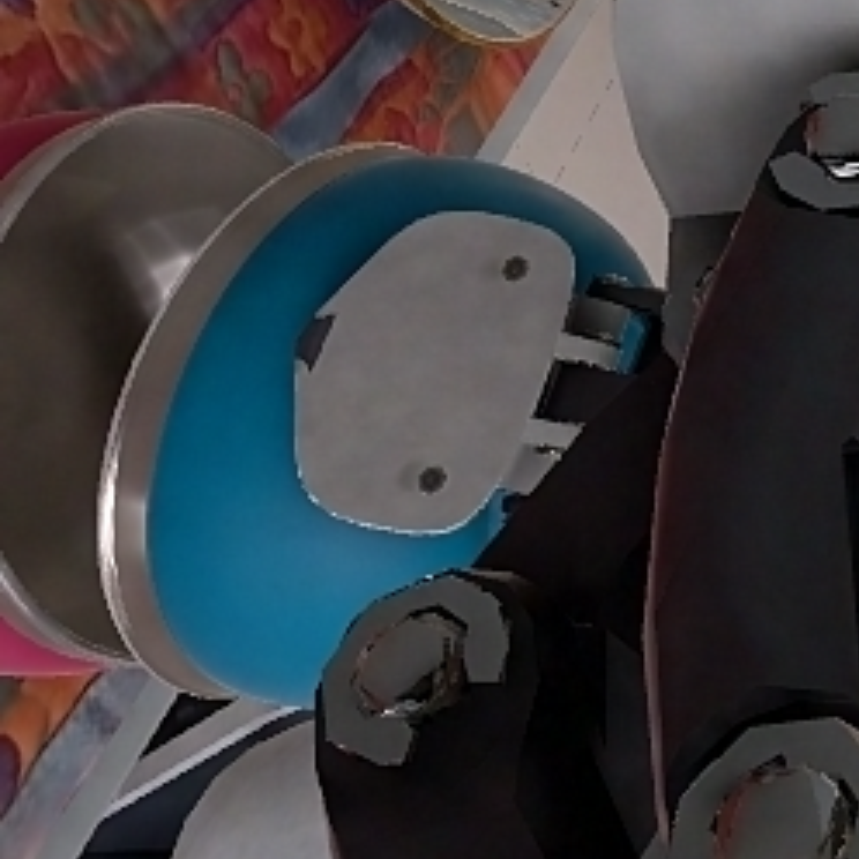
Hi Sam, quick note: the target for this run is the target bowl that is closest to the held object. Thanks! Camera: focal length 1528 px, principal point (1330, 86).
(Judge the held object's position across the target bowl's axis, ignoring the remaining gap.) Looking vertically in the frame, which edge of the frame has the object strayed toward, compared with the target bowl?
The bottom edge
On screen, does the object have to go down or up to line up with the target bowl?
Up
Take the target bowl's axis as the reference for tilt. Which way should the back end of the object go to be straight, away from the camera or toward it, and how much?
Away from the camera, 2 degrees.
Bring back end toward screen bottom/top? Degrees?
Toward screen top, 14°
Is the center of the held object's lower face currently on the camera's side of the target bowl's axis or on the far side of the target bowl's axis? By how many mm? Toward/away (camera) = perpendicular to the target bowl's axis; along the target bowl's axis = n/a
Far side, 6.2 mm
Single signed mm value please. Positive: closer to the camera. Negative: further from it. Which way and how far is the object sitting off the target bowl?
-6.2
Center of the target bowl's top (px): (198, 374)
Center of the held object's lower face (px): (328, 409)
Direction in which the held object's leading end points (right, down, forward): [-0.99, -0.14, 0.05]
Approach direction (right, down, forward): [-1.00, 0.09, -0.02]
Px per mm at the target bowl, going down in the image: 4.6
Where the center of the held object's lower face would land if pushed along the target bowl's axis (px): (218, 419)
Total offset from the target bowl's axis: 12.0 mm
